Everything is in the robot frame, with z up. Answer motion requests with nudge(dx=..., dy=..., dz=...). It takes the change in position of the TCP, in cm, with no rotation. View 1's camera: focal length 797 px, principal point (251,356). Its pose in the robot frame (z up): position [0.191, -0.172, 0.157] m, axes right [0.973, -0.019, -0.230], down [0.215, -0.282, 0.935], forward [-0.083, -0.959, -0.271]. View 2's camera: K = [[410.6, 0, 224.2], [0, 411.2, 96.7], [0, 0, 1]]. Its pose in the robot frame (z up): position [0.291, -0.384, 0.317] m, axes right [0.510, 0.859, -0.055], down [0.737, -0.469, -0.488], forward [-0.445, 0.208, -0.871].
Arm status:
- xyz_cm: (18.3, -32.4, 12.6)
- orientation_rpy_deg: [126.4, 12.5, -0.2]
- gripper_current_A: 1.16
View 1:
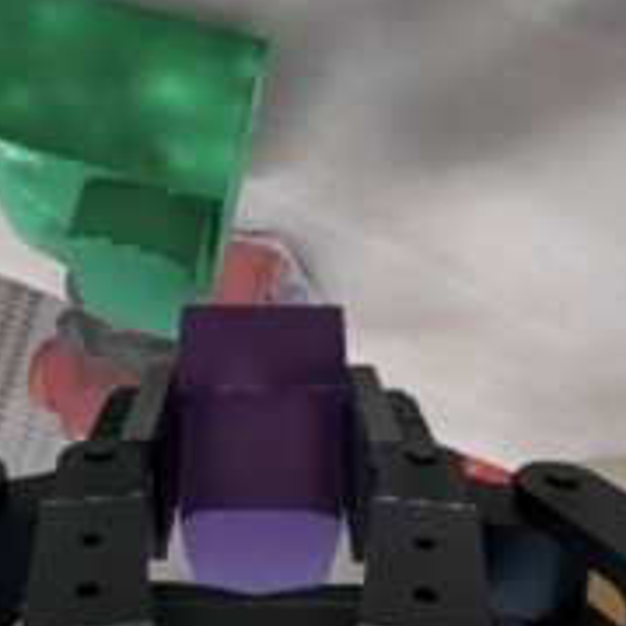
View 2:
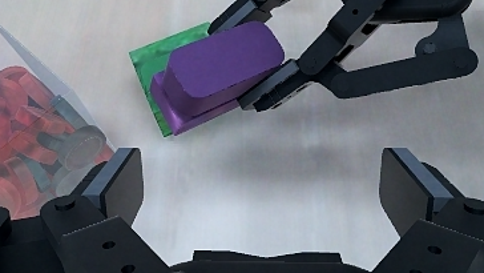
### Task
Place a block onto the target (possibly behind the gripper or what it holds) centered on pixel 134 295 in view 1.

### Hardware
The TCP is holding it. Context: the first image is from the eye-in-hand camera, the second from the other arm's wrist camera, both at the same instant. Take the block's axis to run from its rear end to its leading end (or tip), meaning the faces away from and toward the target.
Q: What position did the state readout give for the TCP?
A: (18.3, -32.4, 12.6)
